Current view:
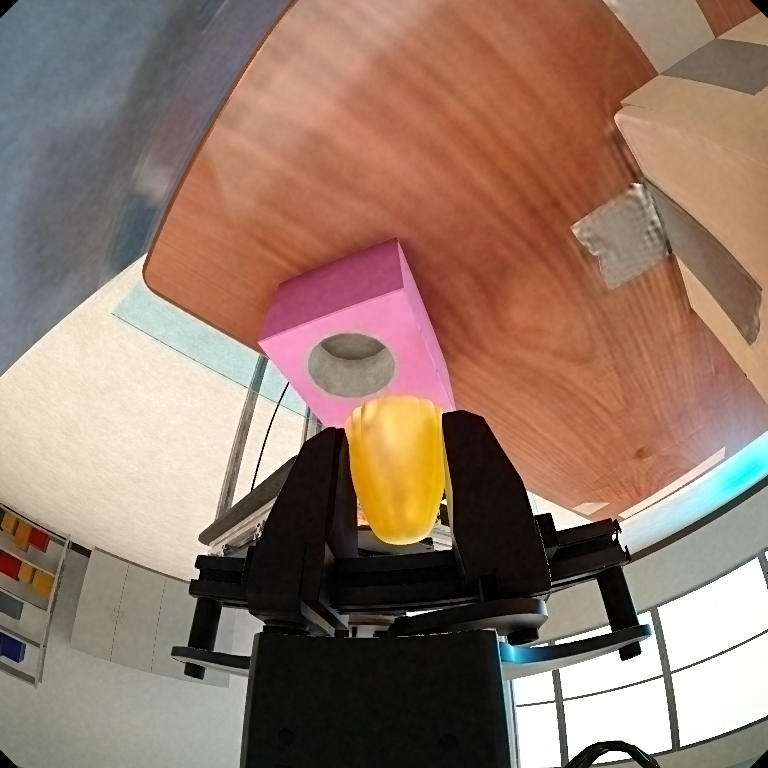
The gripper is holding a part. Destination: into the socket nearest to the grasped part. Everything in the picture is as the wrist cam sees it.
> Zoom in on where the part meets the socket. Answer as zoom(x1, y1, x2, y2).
zoom(190, 250, 550, 610)
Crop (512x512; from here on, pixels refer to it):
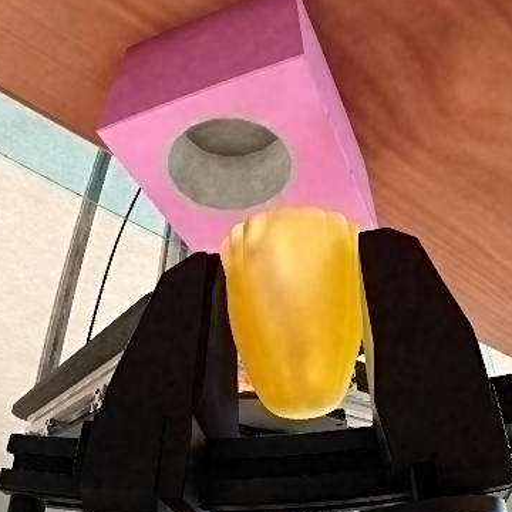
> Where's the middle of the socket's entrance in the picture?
(228, 167)
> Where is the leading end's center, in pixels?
(291, 247)
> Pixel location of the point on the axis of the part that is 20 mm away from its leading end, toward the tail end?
(297, 332)
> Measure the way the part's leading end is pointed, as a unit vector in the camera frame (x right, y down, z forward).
[-0.04, -0.77, 0.63]
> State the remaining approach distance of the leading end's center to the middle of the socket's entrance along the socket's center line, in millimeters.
28.5 mm
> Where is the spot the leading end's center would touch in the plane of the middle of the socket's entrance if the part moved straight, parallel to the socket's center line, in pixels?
(286, 158)
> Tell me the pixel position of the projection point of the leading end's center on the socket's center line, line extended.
(223, 256)
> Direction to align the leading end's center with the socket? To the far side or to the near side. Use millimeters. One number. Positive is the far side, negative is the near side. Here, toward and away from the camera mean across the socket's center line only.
3.4
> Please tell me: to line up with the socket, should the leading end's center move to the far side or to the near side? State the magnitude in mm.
3.4 mm to the far side
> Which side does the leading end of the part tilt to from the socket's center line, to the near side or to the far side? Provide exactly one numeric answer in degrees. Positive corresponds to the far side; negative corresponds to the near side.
-5
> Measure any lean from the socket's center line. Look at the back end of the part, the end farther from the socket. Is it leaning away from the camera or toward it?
Away
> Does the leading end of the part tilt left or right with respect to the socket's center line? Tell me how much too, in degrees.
1 deg left
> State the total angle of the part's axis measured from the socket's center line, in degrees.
5
